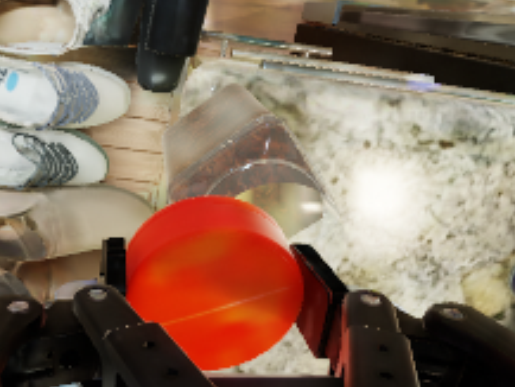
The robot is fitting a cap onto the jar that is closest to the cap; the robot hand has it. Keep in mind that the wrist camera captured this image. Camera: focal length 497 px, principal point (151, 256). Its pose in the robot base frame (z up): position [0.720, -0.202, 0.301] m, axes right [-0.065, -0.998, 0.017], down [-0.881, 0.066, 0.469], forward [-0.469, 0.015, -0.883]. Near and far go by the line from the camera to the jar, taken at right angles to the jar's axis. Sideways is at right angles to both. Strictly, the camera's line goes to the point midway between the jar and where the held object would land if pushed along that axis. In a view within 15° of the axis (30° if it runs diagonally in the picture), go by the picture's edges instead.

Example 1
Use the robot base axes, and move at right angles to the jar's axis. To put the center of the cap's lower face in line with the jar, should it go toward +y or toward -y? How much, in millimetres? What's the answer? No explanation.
25 mm -y
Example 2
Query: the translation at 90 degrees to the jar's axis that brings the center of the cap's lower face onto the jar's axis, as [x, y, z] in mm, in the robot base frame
[0.7, -25.3, 0.0]
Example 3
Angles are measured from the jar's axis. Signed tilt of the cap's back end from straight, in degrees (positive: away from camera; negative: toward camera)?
+5°
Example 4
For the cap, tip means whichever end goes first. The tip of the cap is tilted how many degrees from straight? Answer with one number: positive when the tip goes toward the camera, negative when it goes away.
+5°
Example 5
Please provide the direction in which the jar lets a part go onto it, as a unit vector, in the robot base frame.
[0.00, 0.00, -1.00]
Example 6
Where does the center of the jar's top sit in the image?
(273, 249)
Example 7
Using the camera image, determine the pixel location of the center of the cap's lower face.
(205, 267)
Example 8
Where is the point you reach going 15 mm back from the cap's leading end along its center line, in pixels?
(211, 294)
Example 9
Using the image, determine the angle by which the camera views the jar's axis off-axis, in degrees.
31
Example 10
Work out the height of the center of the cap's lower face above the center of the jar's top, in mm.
9
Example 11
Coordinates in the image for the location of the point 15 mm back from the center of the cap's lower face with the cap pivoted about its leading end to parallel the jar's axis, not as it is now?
(210, 291)
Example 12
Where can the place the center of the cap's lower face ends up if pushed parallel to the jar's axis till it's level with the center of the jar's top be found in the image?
(202, 255)
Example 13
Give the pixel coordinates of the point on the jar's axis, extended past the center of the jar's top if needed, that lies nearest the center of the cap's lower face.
(279, 261)
